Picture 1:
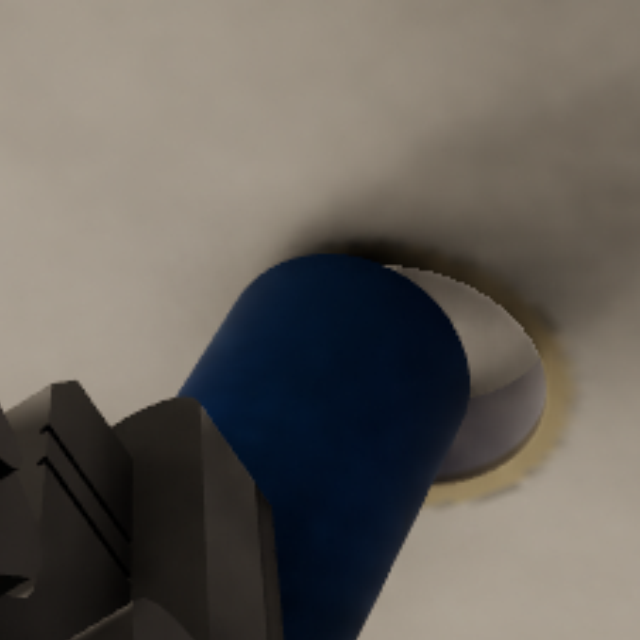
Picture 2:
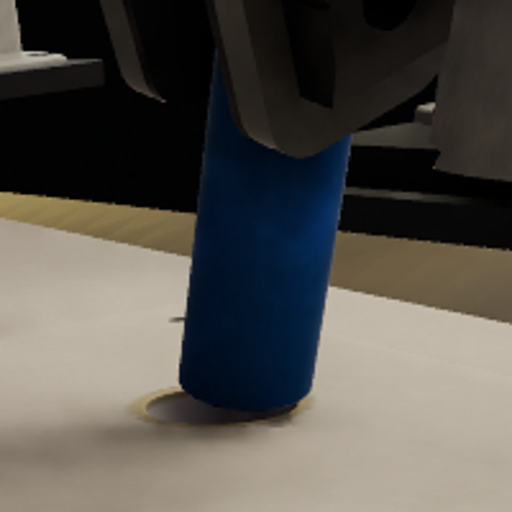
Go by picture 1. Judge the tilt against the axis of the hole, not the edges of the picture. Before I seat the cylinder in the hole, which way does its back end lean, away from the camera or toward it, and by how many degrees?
Toward the camera, by 8.0 degrees.
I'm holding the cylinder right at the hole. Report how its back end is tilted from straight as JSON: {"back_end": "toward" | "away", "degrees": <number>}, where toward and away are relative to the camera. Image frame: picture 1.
{"back_end": "toward", "degrees": 8.0}
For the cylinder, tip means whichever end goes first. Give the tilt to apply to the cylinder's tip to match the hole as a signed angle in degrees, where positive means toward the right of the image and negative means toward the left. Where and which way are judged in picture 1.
-8.8°
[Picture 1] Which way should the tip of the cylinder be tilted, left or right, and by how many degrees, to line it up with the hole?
Left, 8.8 degrees
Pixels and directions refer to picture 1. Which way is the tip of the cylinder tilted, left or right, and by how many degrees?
Right, 8.8 degrees
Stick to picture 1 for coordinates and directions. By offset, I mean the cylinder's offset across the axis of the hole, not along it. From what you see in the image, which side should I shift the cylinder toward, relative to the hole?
The right
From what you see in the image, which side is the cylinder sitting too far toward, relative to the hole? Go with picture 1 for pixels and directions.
The left
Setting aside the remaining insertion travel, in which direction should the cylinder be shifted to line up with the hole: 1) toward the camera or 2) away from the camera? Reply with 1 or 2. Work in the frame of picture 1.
2
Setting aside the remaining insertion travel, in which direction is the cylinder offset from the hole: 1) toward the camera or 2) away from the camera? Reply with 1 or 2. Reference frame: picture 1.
1
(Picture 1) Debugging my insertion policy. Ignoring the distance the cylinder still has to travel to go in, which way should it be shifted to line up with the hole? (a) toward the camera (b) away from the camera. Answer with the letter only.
b
